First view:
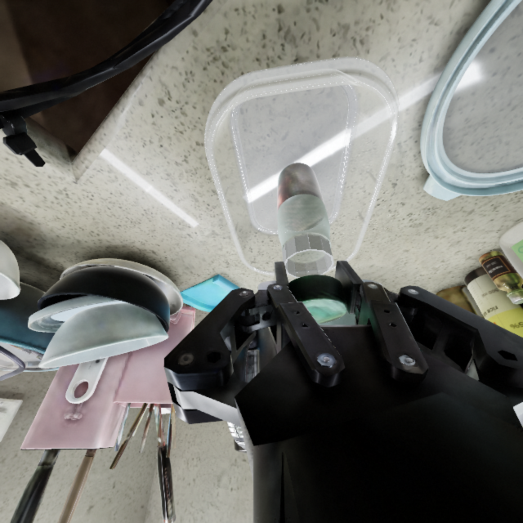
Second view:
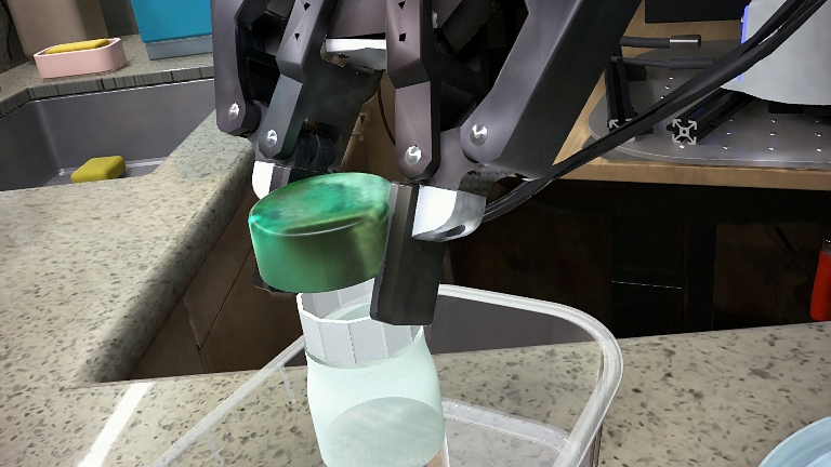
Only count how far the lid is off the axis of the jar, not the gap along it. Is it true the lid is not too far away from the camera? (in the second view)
Yes
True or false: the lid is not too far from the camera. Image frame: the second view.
True
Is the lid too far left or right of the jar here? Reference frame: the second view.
left
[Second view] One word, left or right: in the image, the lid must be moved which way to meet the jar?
right
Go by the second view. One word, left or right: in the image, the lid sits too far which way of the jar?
left
